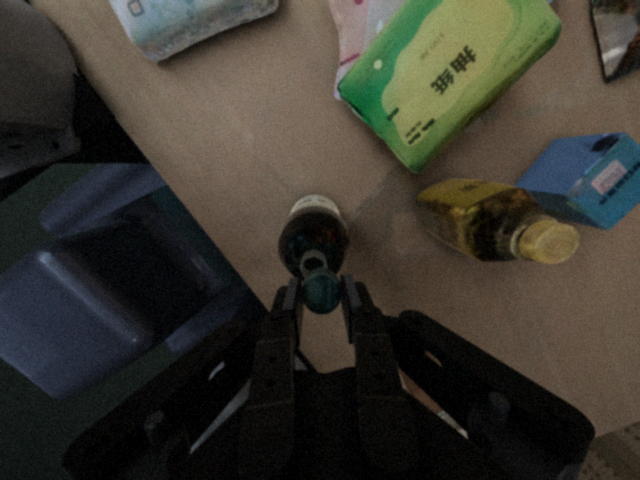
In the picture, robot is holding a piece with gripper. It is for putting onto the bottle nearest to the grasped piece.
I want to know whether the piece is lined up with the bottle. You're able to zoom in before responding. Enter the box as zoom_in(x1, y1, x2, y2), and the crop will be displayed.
zoom_in(270, 230, 370, 330)
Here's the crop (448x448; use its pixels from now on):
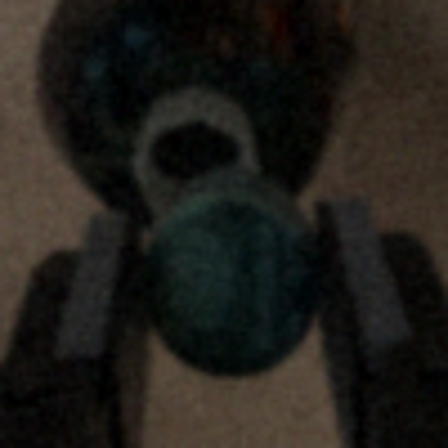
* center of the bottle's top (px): (195, 169)
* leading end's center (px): (230, 253)
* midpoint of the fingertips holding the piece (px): (232, 291)
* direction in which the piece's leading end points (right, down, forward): [0.01, -0.10, 0.99]
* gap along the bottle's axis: 22 mm
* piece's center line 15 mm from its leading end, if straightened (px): (233, 310)
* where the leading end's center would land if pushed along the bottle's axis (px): (228, 188)
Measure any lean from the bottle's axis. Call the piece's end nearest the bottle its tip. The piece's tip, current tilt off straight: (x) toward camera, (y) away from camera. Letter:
y
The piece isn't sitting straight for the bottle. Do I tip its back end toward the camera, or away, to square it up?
Away
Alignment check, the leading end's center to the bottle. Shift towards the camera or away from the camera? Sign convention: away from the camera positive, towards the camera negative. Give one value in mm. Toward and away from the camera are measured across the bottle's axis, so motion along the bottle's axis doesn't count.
-3
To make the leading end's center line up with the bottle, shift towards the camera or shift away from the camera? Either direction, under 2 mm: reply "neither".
towards
